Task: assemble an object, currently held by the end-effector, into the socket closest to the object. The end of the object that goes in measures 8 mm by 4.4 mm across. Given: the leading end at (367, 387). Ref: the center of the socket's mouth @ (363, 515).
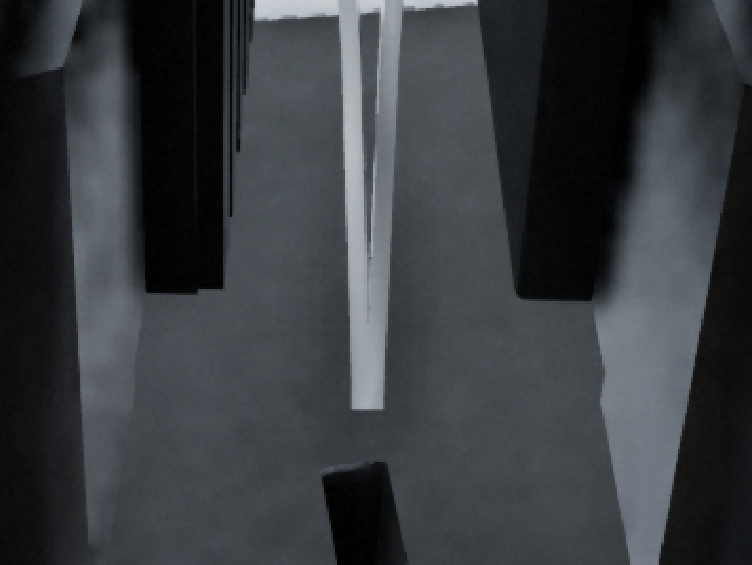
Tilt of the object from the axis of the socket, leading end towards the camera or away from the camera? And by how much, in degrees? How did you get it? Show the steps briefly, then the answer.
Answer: Leading end at (367, 387)
20 mm back along its center line: (369, 156)
If it were straight, that would be at (384, 211)
The difference has a component of 64.7 px away from the camera
At about 9.68 px/mm, that's 64.7 / 9.68 = 6.7 mm
Its tail end leans asin(6.7 / 20) = 20° that way, so its leading end points towards the camera
=> 20 degrees towards

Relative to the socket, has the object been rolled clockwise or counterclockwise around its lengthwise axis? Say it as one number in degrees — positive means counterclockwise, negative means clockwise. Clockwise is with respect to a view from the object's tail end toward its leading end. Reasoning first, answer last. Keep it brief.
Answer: Across its leading end, its midline runs from (351, 386) to (383, 387)
Matched to the socket, that would run from (351, 388) to (383, 385)
So it's rolled about 12° clockwise
=> -12

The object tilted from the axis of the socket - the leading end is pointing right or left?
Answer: right

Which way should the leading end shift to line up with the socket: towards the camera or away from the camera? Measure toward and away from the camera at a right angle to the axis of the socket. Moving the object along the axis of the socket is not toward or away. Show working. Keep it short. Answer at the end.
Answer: Leading end at (367, 387), socket at (363, 515)
Gap along the axis ≈ 3.2 mm
Pushed straight in, it lands at (365, 412)
Its miss has a component of 101.8 px away from the camera
Scale that way ≈ 11.37 px/mm
Offset = 101.8 / 11.37 = 9.0 mm
=> towards
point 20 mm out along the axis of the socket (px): (380, 341)
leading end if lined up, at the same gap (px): (365, 489)
